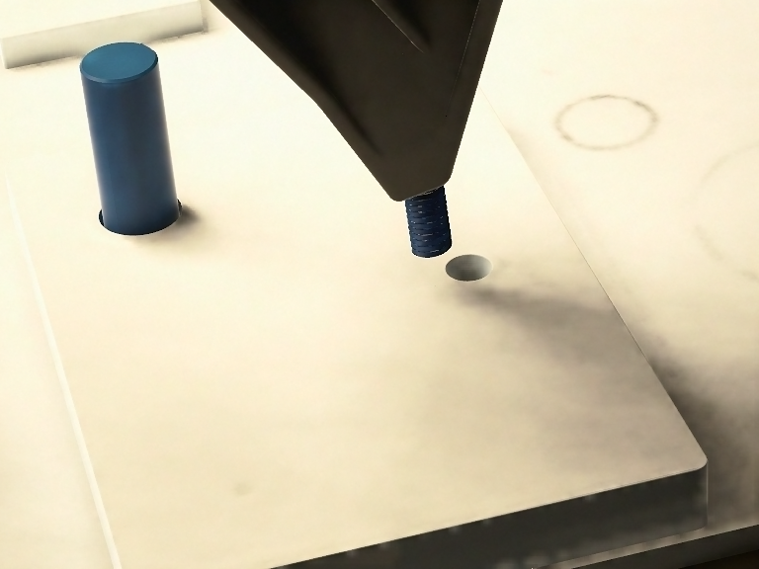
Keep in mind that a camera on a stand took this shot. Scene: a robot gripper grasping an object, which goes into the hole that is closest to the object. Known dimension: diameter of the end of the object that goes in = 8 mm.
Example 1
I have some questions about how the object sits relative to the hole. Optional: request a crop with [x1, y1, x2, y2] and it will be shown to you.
[330, 170, 530, 370]
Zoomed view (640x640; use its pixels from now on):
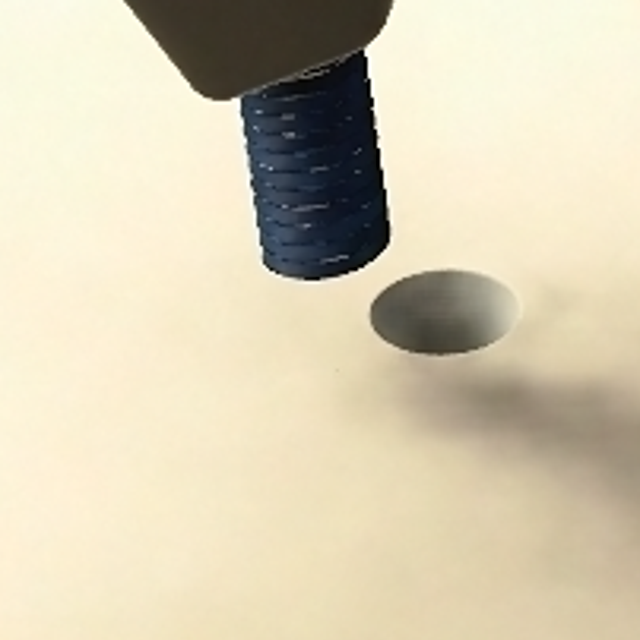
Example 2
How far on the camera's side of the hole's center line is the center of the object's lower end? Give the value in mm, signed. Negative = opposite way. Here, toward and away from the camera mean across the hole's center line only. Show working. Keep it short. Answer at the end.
Lower end at (326, 246), hole at (445, 310)
Gap along the axis ≈ 8.9 mm
Pushed straight in, it lands at (335, 365)
Its miss has a component of 47.1 px toward the camera
Scale that way ≈ 9.17 px/mm
Offset = 47.1 / 9.17 = 5.1 mm
Answer: +5.1
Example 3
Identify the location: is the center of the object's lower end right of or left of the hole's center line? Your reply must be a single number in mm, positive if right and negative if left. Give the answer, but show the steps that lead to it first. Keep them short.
Lower end at (326, 246), hole at (445, 310)
Gap along the axis ≈ 8.9 mm
Pushed straight in, it lands at (335, 365)
Its miss has a component of 112.9 px left
Scale that way ≈ 16.21 px/mm
Offset = 112.9 / 16.21 = 7.0 mm
Answer: -7.0
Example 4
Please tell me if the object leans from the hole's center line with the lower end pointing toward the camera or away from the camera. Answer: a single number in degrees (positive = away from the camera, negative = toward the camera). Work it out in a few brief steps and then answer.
Lower end at (326, 246)
10 mm back along its center line: (306, 107)
If it were straight, that would be at (316, 109)
The difference has a component of 3.1 px away from the camera
At about 9.02 px/mm, that's 3.1 / 9.02 = 0.3 mm
Its tail end leans asin(0.3 / 10) = 2° that way, so its lower end points toward the camera
Answer: -2
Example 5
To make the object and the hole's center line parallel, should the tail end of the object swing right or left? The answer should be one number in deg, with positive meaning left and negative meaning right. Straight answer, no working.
-3
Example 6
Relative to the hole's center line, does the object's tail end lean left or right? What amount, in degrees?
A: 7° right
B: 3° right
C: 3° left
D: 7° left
C
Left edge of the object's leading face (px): (259, 254)
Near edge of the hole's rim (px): (448, 352)
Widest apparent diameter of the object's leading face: 133 px
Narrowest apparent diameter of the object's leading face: 70 px
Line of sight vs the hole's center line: 56°
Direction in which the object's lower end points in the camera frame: [0.13, 0.83, 0.54]
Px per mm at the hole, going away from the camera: 9.1
